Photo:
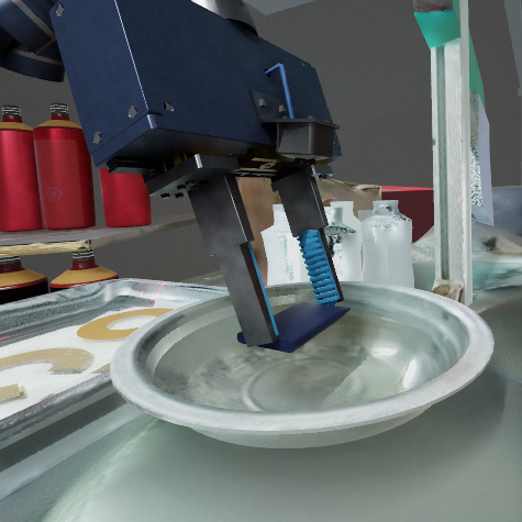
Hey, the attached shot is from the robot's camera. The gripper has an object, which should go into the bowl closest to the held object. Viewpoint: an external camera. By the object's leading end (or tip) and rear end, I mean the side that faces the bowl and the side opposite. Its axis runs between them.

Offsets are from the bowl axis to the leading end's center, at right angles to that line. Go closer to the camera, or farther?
Farther.
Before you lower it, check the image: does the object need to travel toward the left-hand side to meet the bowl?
No
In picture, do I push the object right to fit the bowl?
Yes
